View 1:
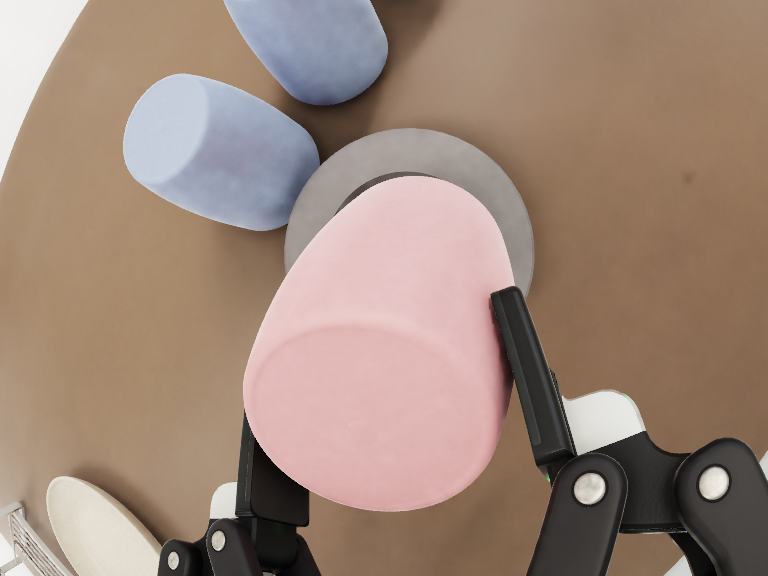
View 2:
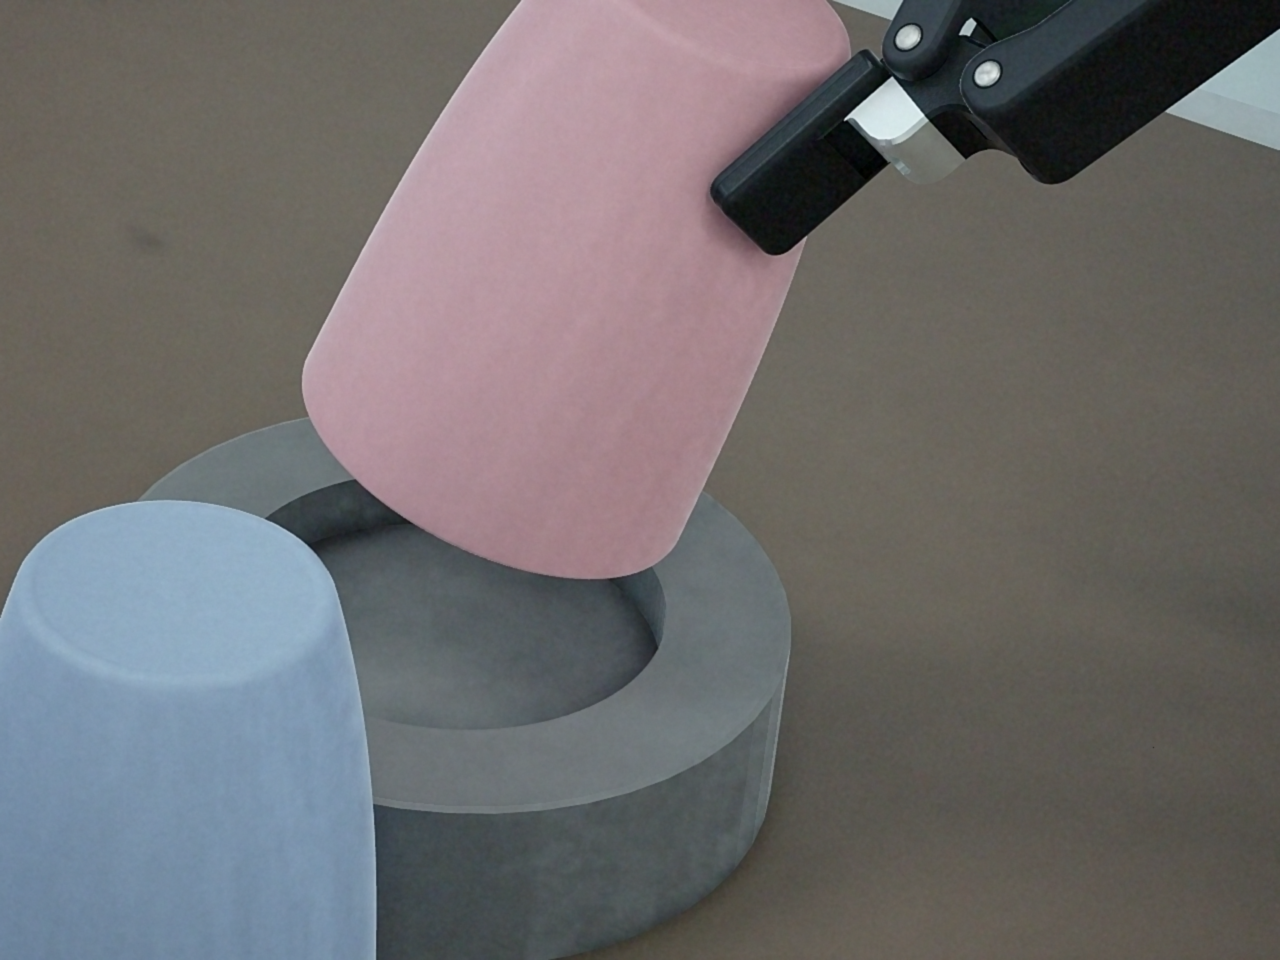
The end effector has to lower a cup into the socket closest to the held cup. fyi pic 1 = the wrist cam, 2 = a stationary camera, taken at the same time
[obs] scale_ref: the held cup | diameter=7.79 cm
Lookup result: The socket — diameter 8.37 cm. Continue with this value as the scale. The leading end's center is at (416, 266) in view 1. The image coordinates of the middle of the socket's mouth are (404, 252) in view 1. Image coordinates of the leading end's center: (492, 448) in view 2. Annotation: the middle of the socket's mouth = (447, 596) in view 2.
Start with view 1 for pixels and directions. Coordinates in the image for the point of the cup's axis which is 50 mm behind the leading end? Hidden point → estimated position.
(400, 316)

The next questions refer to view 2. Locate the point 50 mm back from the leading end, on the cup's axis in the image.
(597, 236)

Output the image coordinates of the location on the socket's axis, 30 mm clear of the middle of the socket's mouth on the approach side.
(459, 465)

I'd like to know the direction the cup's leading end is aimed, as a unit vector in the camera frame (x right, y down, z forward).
[-0.40, 0.78, 0.49]

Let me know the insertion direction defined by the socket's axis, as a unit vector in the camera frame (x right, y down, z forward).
[-0.10, 0.82, 0.56]

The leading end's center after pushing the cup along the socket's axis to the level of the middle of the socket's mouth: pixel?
(481, 569)

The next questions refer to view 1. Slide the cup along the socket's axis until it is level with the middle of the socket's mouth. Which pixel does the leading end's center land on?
(421, 266)

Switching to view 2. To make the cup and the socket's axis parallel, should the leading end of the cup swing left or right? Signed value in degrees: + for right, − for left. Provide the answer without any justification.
18

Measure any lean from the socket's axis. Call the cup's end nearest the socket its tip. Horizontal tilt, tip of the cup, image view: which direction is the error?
Left

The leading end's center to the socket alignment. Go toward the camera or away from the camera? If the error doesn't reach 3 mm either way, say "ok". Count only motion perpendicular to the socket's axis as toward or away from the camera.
Toward

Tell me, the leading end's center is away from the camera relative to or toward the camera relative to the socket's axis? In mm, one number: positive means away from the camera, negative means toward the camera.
9.8

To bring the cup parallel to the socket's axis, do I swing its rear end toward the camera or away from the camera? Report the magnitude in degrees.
Toward, 2°

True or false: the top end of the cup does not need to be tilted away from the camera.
True

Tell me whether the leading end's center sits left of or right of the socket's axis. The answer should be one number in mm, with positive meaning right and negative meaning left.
6.0
